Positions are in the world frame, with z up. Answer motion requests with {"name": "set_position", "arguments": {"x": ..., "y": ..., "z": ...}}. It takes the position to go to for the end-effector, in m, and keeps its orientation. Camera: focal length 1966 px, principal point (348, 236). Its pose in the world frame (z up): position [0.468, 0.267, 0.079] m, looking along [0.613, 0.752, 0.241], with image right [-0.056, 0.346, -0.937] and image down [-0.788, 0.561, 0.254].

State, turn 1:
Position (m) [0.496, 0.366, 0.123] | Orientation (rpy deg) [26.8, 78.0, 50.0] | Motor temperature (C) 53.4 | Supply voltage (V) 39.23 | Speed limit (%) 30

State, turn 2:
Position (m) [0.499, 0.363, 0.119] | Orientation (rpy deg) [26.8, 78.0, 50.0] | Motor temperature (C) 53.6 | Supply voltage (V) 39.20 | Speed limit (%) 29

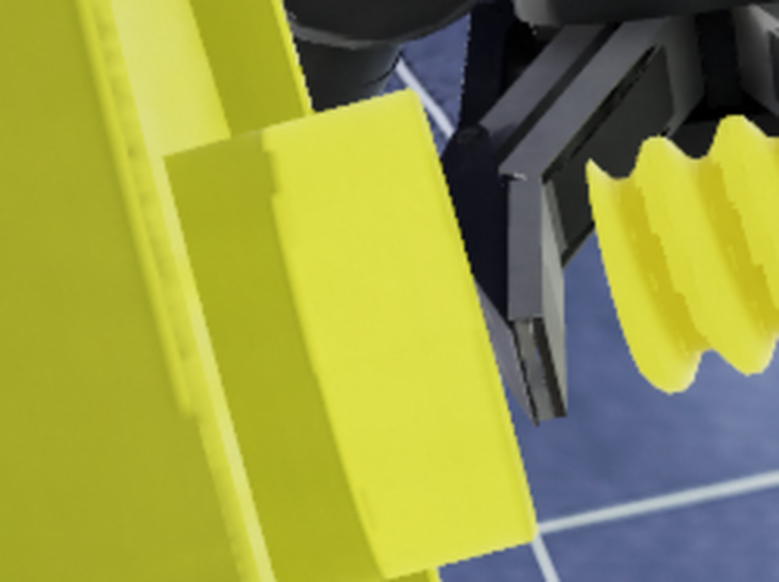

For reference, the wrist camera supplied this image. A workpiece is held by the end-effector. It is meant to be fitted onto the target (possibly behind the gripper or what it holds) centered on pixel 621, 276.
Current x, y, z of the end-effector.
[0.499, 0.363, 0.119]
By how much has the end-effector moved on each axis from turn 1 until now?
[0.003, -0.003, -0.004]
